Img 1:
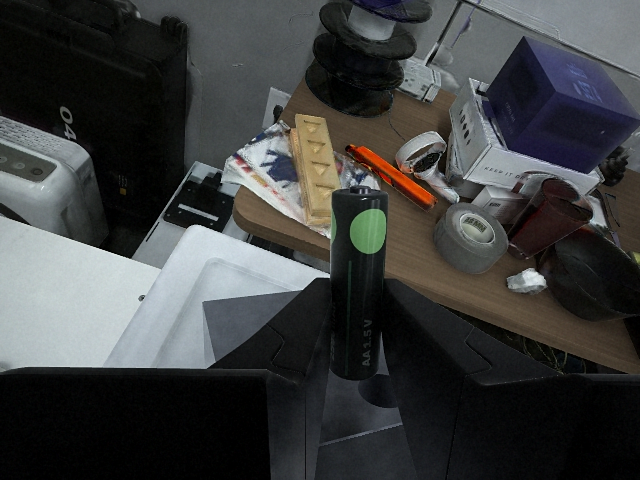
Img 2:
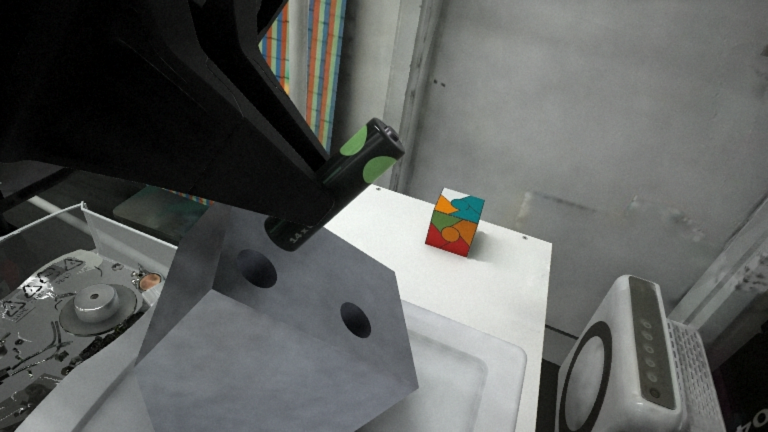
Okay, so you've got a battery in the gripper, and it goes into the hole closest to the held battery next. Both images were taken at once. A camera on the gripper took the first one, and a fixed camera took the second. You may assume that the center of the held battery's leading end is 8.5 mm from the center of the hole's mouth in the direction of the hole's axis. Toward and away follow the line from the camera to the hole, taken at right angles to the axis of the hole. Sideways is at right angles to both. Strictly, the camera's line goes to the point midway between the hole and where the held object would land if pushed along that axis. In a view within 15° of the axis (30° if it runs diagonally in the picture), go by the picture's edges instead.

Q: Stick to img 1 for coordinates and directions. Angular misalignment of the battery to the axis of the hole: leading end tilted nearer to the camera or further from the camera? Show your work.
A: If it were straight, the battery would be seen about 55° from end-on
It's seen about 57° from end-on
Its back end leans 57 - 55 = 2° further from the camera, so its leading end points nearer to the camera
Answer: nearer

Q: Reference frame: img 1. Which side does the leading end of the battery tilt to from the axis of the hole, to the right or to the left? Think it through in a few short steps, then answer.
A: Leading end at (353, 367)
50 mm back along its center line: (360, 189)
If it were straight, that would be at (369, 190)
The difference has a component of 9.6 px to the left
At about 4.1 px/mm, that's 9.6 / 4.1 = 2.3 mm
Its back end leans asin(2.3 / 50) = 3° that way, so its leading end points to the right
Answer: right

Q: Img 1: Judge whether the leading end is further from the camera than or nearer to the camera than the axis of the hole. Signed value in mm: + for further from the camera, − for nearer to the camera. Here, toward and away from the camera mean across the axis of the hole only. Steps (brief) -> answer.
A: Img 1: leading end at (353, 367), hole at (383, 390)
Img 2: leading end at (280, 235), hole at (257, 268)
Let g be the gap along the axis, d the offset away from img 1's camera, and s the offset to the right in img 1
s ≈ -9.2 mm
In img 1 it looks 4.4 mm out along the axis: 0.8 g + 0.6 d + 0.03 s = 4.4
In img 2 it looks -2.3 mm across the axis (down is positive): 0.99 d - 0.11 s = -2.3
Solving: g = 8.4 mm, d = -3.3 mm
Answer: -3.3

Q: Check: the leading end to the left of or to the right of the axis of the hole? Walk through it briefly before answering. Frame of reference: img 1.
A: Leading end at (353, 367), hole at (383, 390)
Gap along the axis ≈ 8.5 mm
Pushed straight in, it lands at (351, 392)
Its miss has a component of 32.2 px to the left
Scale that way ≈ 3.51 px/mm
Offset = 32.2 / 3.51 = 9.2 mm
Answer: left
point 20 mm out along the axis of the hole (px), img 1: (390, 329)
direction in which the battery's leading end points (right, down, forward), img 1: [-0.01, 0.96, 0.26]
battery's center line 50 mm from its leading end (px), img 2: (392, 133)
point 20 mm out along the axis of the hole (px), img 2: (296, 229)
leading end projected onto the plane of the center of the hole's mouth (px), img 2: (264, 250)

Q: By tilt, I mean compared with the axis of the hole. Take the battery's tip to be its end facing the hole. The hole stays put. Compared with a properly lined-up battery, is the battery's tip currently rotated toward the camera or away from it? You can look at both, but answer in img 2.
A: The tip is rotated 2° toward the camera.

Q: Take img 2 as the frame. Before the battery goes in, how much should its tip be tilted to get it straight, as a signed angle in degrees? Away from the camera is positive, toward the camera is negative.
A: +2°
